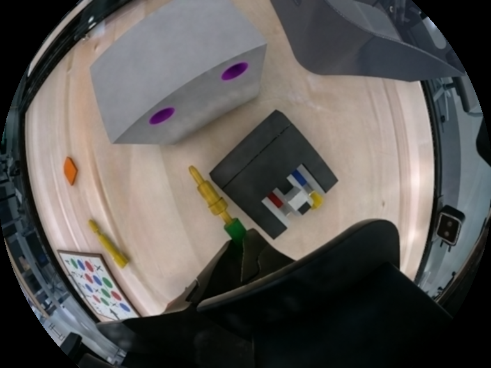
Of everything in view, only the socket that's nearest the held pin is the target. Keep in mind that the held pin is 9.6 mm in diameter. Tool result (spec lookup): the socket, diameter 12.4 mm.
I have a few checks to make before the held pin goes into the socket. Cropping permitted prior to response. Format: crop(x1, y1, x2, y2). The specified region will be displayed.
crop(90, 80, 260, 250)
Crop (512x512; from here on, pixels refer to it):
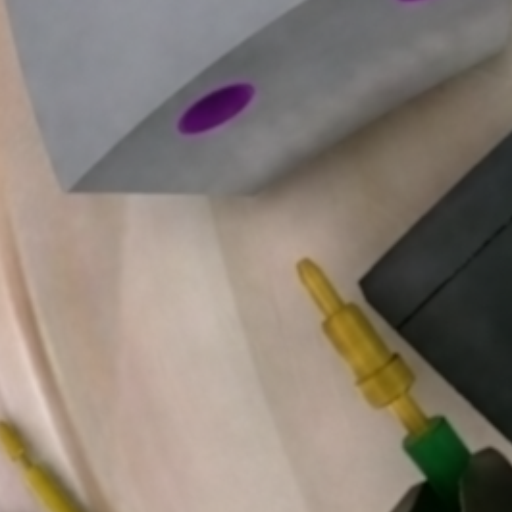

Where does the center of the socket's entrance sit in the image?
(216, 109)

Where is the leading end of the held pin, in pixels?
(300, 260)

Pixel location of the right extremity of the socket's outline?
(250, 91)

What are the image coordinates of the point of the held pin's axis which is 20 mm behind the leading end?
(368, 357)

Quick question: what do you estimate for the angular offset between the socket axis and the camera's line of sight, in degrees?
65.8

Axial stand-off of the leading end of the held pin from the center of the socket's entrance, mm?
28.6 mm

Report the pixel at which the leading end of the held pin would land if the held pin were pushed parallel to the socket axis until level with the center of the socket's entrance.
(226, 121)

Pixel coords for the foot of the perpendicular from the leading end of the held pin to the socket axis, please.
(295, 259)

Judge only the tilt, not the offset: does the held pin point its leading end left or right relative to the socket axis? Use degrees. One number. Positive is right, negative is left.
-4.5

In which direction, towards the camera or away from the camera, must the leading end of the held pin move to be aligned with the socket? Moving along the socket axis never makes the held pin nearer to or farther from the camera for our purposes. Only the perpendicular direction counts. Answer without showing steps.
towards
